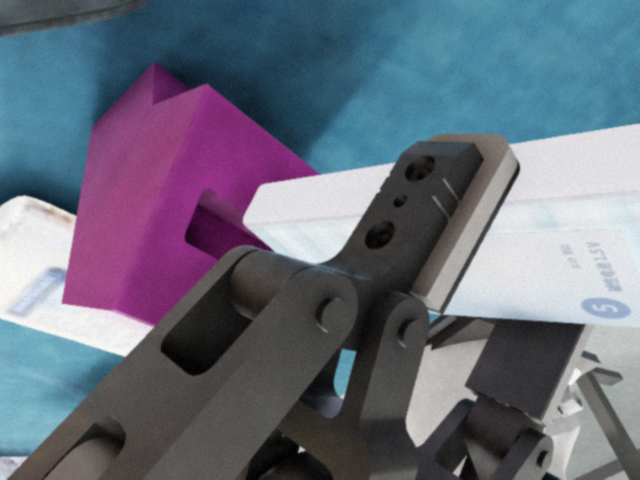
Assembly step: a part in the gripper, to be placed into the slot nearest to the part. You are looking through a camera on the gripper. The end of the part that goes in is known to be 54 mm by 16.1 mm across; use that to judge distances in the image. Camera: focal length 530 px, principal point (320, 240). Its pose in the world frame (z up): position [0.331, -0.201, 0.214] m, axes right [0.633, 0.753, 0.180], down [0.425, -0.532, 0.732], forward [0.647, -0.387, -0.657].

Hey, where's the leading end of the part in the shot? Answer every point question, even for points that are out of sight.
(300, 249)
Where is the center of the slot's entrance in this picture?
(257, 249)
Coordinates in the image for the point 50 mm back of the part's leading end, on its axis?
(429, 247)
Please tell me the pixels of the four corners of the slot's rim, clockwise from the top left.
(204, 185), (316, 256), (302, 304), (182, 240)
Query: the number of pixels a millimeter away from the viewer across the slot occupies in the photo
2.2
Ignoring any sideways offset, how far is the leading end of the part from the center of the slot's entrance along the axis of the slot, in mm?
18.4 mm
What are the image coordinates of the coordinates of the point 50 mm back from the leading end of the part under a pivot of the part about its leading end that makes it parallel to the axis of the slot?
(428, 247)
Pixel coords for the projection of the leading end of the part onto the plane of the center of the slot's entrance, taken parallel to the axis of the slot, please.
(265, 250)
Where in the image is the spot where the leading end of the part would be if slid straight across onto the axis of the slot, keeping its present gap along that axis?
(292, 248)
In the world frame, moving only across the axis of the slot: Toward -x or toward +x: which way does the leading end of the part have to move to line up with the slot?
-x
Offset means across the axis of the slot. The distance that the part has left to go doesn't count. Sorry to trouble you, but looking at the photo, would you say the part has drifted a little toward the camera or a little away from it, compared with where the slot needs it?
away
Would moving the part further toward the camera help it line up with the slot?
Yes
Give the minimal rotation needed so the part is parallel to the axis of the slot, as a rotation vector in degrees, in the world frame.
[0, 0, 1]
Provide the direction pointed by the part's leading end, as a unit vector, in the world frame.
[-0.01, -0.83, -0.56]
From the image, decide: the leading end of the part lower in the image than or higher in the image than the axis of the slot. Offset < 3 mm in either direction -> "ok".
ok
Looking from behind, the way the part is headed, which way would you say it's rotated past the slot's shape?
Clockwise.
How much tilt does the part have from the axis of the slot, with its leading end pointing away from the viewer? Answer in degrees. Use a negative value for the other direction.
-1
